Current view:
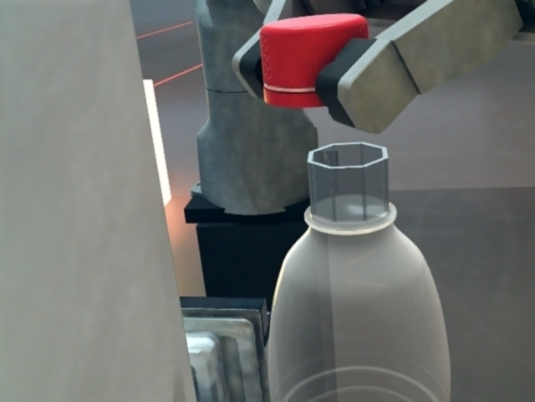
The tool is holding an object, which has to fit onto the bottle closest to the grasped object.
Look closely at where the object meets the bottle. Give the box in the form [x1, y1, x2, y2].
[220, 0, 500, 280]
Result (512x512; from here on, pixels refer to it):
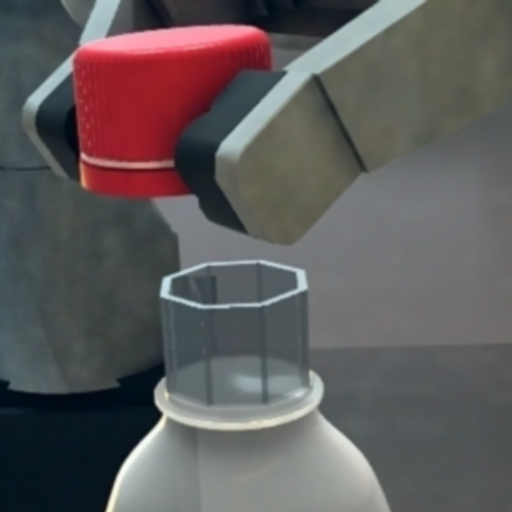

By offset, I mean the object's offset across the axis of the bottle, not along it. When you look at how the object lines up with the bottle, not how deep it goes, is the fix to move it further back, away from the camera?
Yes

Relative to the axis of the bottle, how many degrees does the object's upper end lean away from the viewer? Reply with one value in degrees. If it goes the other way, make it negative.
0

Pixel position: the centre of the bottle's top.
[233, 283]

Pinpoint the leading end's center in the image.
[179, 175]

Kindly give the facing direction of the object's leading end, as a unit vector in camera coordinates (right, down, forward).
[0.10, 0.92, 0.37]

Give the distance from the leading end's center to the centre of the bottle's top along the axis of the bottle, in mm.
20.0 mm
